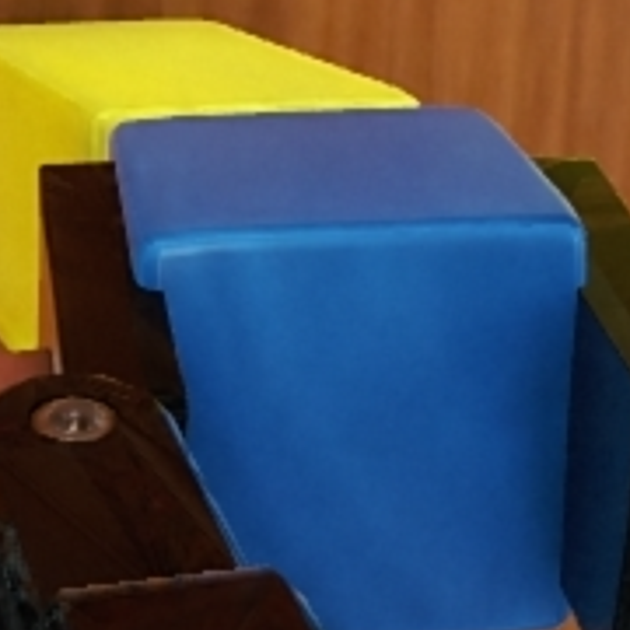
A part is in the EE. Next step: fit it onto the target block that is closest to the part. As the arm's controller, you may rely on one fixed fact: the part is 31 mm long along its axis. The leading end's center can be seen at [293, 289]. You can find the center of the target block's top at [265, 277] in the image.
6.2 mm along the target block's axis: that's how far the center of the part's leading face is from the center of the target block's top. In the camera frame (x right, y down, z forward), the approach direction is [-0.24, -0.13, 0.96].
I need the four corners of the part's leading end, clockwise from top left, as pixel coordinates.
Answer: [102, 111], [486, 99], [475, 459], [107, 472]
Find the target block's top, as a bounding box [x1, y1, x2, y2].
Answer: [92, 93, 433, 464]
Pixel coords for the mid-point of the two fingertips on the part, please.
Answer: [304, 275]
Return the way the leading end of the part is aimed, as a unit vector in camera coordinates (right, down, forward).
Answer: [-0.05, -0.24, 0.97]
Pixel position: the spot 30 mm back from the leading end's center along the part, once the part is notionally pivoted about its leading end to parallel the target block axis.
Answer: [445, 390]
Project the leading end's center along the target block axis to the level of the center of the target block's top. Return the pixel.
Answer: [268, 272]
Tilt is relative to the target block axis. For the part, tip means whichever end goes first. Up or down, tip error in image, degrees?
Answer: Up 6°
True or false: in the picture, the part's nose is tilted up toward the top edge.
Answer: True
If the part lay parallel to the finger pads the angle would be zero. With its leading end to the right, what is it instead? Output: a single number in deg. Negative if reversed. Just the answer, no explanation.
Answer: 0
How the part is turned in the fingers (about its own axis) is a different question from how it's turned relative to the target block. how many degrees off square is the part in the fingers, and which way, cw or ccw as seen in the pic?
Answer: 2° ccw
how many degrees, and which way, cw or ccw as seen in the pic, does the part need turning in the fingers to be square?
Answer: 2° cw
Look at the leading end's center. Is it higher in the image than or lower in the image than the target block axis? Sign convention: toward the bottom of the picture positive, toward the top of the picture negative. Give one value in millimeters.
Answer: -0.4
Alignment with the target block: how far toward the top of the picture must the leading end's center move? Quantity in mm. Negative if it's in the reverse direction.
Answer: -0.4
